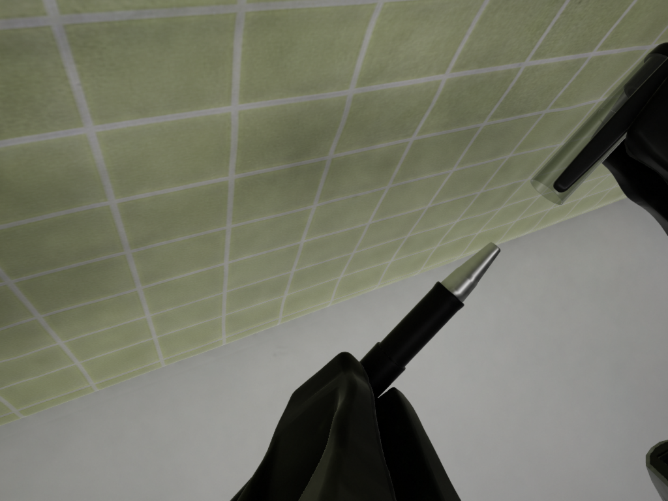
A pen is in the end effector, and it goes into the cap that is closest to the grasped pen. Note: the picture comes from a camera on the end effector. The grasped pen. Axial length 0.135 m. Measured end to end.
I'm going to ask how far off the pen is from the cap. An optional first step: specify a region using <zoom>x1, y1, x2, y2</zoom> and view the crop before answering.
<zoom>400, 130, 640, 370</zoom>
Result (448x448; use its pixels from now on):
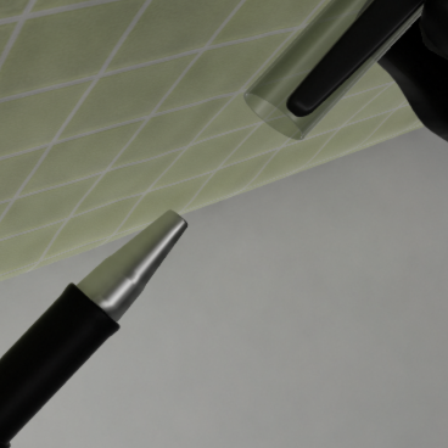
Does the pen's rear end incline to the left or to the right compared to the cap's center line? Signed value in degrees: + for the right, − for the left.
-0.5
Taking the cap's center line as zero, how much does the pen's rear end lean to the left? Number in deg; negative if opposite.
0.5
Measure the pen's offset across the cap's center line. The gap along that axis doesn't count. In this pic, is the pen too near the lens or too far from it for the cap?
Too near
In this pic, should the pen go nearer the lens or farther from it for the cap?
Farther
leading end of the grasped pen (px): [179, 216]
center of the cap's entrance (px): [272, 116]
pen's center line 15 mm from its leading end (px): [98, 301]
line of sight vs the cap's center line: 75.5°
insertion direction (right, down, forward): [0.66, -0.74, -0.12]
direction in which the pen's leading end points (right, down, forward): [0.67, -0.74, -0.11]
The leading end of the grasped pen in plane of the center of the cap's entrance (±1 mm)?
no
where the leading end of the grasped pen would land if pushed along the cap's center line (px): [284, 105]
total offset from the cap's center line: 7.5 mm
